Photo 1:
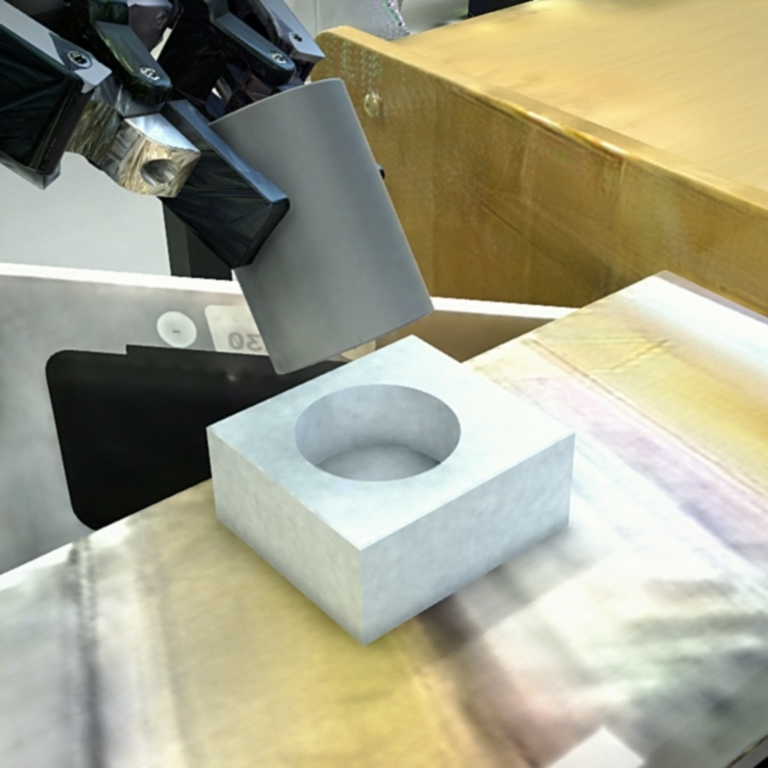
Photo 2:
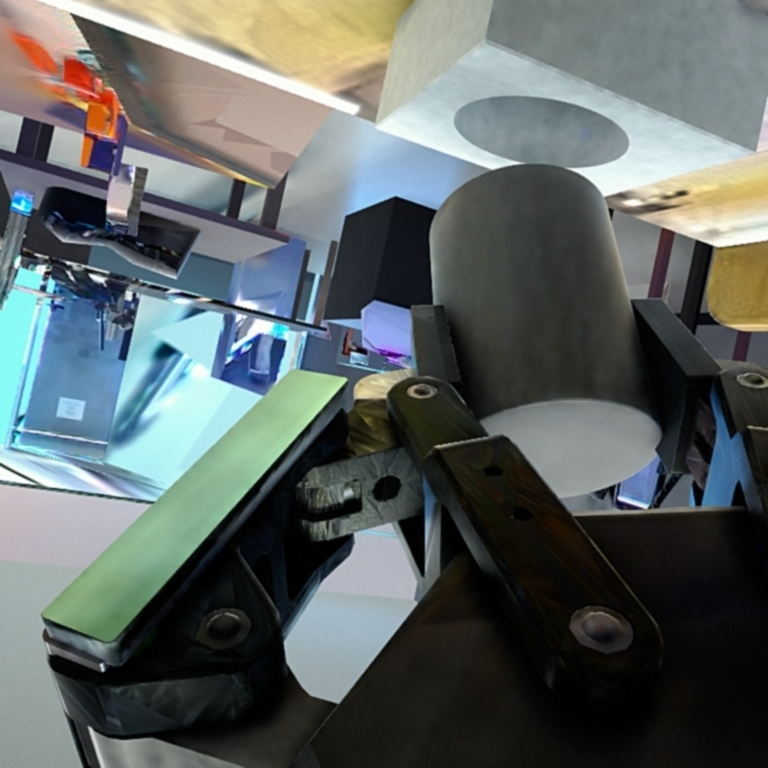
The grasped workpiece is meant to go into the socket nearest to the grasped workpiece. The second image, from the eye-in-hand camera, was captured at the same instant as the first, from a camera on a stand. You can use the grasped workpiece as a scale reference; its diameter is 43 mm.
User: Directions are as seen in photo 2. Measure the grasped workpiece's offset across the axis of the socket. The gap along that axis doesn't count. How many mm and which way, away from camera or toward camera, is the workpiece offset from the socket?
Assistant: 5.0 mm toward the camera.
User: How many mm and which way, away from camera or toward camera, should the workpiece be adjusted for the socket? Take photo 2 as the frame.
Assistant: 5.0 mm away from the camera.
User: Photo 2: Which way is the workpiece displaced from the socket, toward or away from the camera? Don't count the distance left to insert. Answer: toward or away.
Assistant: toward
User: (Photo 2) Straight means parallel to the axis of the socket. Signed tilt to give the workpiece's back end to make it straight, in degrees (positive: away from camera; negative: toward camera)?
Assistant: +31°
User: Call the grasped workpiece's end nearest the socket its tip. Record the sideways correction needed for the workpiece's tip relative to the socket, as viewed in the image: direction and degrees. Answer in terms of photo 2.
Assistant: Right, 15°
